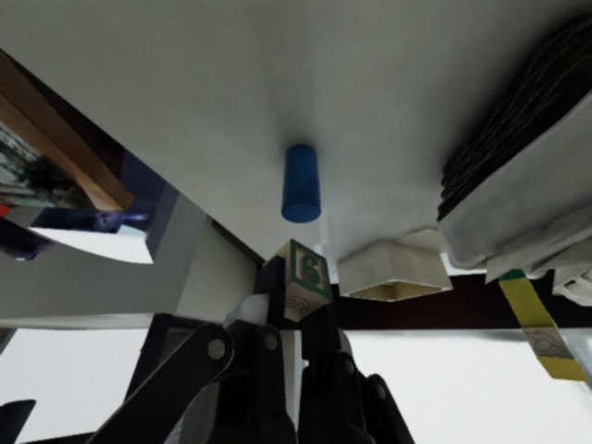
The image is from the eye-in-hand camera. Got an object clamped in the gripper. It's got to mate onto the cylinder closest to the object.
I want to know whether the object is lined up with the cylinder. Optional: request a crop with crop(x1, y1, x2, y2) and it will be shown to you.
crop(200, 170, 370, 340)
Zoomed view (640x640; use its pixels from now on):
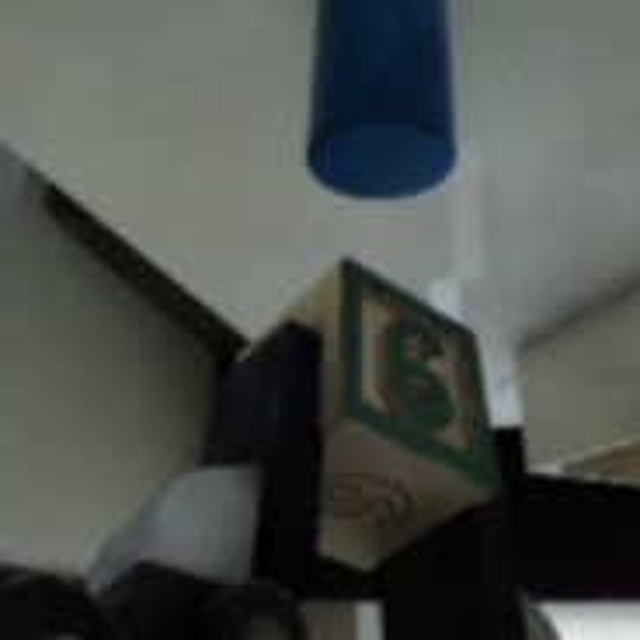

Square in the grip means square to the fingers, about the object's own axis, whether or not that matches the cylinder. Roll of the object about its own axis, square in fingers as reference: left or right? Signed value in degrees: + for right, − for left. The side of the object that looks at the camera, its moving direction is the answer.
0.7

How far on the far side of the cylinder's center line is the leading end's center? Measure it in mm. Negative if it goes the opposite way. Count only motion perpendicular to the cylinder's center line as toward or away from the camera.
5.3

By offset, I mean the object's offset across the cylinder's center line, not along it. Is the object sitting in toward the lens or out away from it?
out

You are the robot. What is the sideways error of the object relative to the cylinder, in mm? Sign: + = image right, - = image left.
-4.6 mm

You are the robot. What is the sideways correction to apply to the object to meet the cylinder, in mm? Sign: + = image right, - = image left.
+4.6 mm

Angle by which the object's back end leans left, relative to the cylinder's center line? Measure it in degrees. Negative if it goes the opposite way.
-1.2

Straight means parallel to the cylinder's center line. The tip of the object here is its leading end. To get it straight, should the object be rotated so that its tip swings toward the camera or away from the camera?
Toward the camera

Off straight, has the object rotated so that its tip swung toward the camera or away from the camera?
Away from the camera
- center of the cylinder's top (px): (381, 165)
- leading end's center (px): (355, 342)
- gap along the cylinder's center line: 34.0 mm
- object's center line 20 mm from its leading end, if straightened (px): (353, 460)
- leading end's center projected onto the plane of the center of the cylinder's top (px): (357, 180)
